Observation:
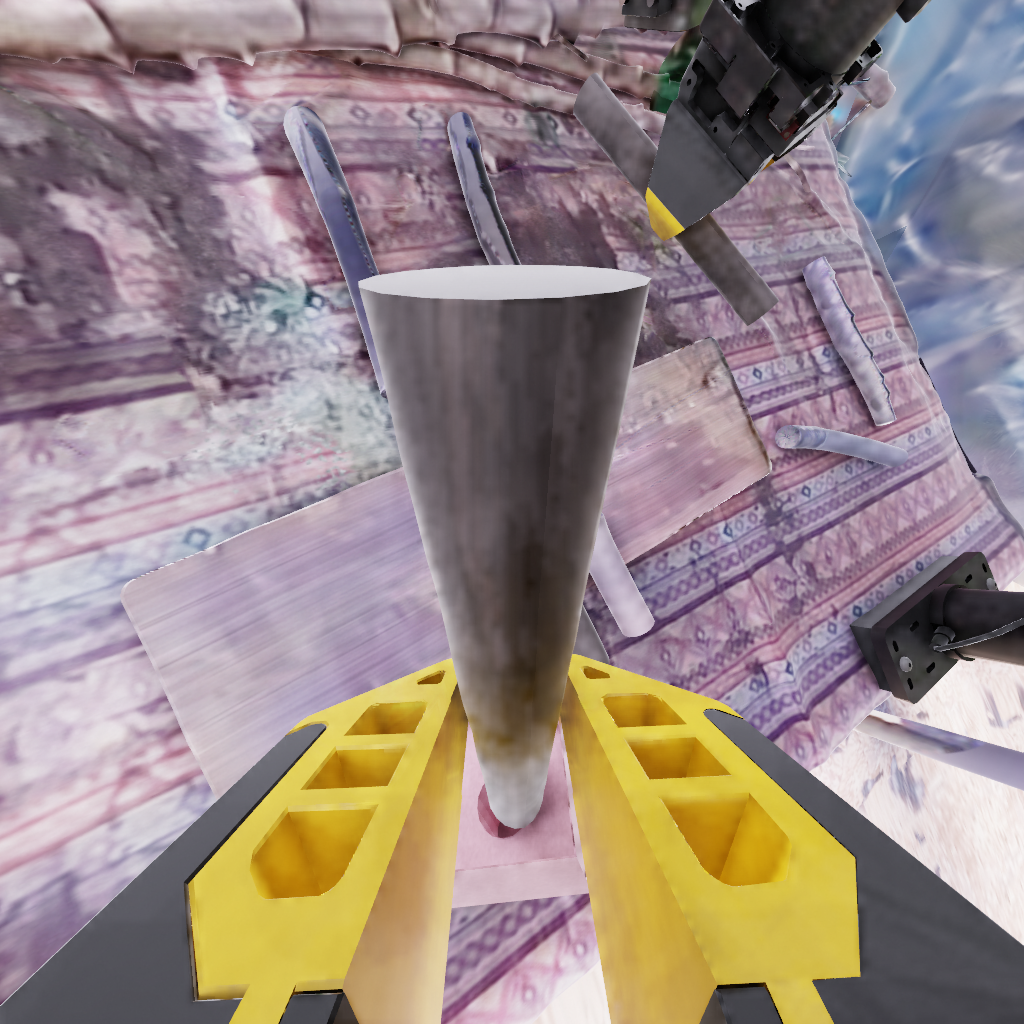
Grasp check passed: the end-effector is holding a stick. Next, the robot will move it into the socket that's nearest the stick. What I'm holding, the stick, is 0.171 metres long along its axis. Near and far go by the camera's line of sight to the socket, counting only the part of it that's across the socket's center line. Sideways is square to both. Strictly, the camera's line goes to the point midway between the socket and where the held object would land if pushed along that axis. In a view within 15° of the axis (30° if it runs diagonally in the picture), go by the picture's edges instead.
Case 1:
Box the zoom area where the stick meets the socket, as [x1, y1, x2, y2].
[340, 650, 650, 960]
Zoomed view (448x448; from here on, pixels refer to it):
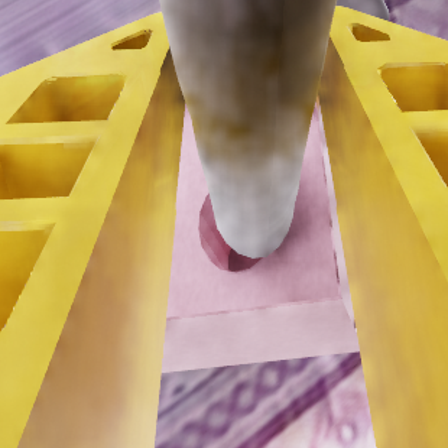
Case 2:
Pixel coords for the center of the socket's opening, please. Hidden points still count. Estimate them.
(237, 217)
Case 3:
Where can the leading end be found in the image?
(253, 205)
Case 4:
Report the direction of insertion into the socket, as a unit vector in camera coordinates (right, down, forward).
[0.26, 0.86, 0.44]
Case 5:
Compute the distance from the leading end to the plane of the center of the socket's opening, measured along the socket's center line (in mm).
6 mm
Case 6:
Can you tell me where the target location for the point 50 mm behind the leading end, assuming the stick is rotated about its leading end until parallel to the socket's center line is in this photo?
(198, 99)
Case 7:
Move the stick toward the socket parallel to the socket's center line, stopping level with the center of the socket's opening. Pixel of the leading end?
(259, 215)
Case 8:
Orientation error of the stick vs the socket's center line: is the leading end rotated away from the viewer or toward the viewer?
Away
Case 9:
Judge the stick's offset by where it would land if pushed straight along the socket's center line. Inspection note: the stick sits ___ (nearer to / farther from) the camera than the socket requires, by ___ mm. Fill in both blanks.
Nearer to, 3 mm
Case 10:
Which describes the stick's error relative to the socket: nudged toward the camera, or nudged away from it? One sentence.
It's nudged toward the camera.
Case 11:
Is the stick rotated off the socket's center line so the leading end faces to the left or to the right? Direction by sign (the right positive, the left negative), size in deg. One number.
-5
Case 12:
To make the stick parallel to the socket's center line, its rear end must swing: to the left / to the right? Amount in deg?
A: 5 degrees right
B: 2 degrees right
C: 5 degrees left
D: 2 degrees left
C
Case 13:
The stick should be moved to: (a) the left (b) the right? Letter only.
a
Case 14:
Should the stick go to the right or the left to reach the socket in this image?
The left
